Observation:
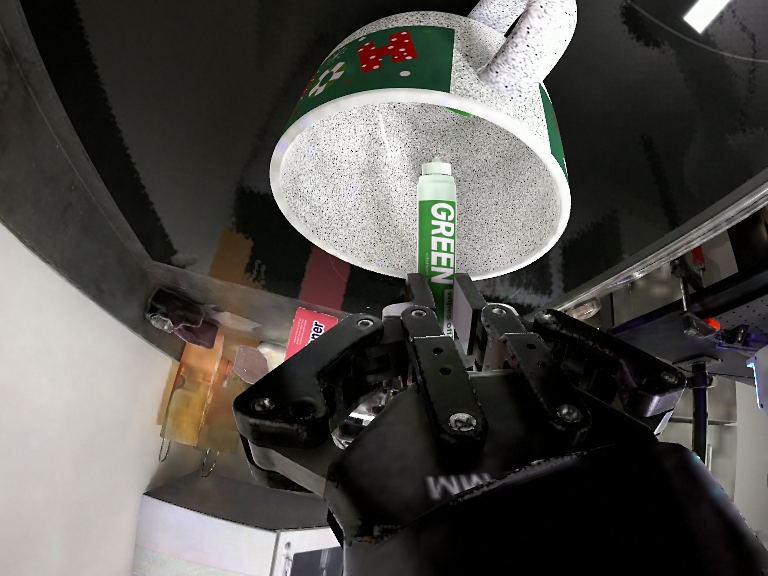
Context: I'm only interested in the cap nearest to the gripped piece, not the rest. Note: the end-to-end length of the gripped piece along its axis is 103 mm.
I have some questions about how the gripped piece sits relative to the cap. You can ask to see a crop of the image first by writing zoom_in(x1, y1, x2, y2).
zoom_in(310, 100, 520, 310)
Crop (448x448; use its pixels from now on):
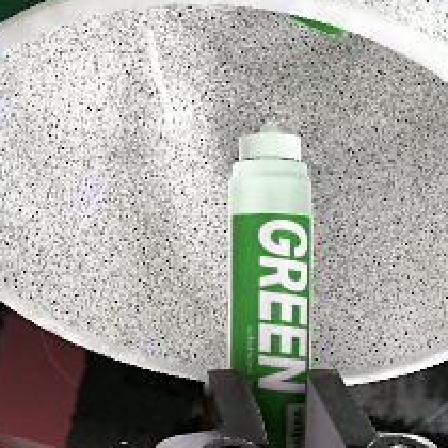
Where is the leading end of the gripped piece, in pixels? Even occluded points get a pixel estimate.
(269, 122)
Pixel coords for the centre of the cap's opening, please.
(313, 22)
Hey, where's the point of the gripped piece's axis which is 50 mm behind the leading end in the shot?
(269, 352)
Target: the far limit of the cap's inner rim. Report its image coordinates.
(311, 27)
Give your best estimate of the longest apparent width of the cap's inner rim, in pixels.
65 px
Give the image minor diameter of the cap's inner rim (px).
11 px
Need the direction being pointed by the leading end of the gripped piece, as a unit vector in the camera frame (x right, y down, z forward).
[0.00, -0.99, -0.12]
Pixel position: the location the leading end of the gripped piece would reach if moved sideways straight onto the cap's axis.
(270, 124)
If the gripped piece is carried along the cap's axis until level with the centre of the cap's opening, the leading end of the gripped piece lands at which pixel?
(313, 18)
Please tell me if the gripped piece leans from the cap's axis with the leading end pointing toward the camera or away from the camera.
Away
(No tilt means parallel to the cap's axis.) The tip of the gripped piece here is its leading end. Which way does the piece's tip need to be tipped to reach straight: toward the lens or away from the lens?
Toward the lens, by 11°.
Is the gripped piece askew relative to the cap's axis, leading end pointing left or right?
Left
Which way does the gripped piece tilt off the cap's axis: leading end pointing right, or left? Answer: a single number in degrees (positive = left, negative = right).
22
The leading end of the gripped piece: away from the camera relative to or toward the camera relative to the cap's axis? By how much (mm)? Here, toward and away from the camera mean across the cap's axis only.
Can't tell exactly from this view: probably between 6 mm toward and 6 mm away. I'd look again from closer, or from another side.
